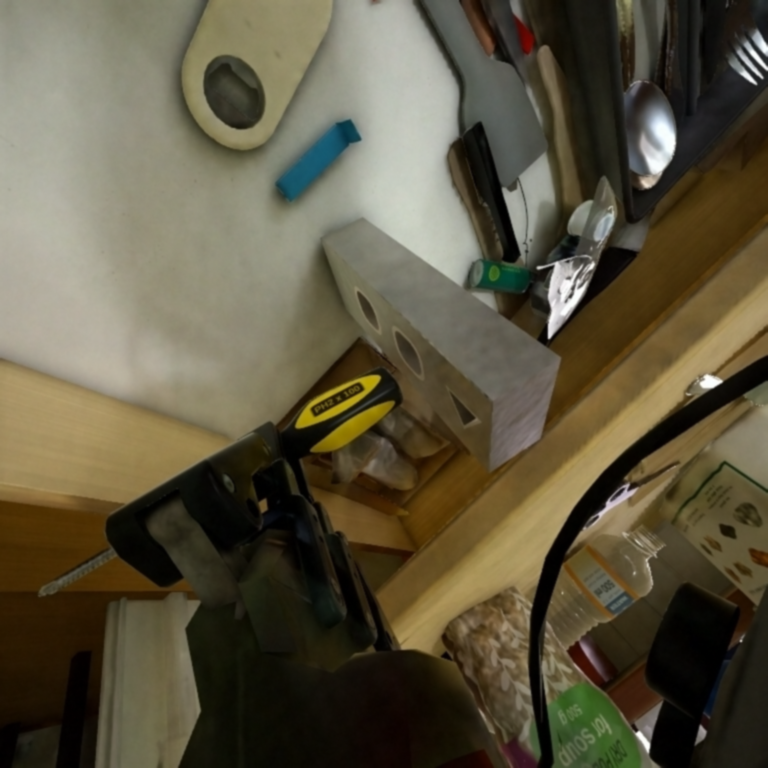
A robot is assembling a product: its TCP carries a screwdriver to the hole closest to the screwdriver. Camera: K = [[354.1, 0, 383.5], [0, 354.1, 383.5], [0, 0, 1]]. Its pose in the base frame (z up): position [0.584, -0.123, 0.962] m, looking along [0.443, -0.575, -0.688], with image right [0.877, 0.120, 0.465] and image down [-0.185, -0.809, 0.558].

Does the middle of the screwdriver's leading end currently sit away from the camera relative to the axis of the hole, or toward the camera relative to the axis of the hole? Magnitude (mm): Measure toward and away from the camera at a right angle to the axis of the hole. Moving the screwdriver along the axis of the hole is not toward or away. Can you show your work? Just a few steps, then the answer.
Leading end at [395, 382], hole at [408, 353]
Gap along the axis ≈ 17.3 mm
Pushed straight in, it lands at [420, 367]
Its miss has a component of 4.0 px toward the camera
Scale that way ≈ 0.48 px/mm
Offset = 4.0 / 0.48 = 8.3 mm
Final answer: 8.3 mm toward
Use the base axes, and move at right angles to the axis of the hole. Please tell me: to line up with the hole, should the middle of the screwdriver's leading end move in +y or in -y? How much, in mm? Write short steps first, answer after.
Move down in the image ≈ -10.9 mm, along [0.29, -0.65, 0.71]
Move away from the camera ≈ 8.4 mm, along [0.29, -0.65, -0.71]
y: -10.9 × -0.65 + 8.4 × -0.65 = 1.6 mm
Final answer: 1.6 mm +y
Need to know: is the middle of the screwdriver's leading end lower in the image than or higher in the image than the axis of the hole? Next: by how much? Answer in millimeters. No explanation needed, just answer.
10.9 mm lower
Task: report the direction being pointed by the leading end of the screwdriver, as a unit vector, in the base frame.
[0.91, 0.42, 0.00]
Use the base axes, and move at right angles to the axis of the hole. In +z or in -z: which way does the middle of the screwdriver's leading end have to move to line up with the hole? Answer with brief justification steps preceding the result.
Move down in the image ≈ -10.9 mm, along [0.29, -0.65, 0.71]
Move away from the camera ≈ 8.4 mm, along [0.29, -0.65, -0.71]
z: -10.9 × 0.71 + 8.4 × -0.71 = -13.7 mm
Final answer: -z
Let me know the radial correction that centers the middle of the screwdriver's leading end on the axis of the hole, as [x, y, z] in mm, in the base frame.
[-0.7, 1.6, -13.6]
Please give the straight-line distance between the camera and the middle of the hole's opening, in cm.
21.2 cm
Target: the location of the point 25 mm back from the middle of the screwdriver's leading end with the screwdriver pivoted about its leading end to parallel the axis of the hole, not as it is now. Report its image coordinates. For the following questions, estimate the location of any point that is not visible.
[357, 404]
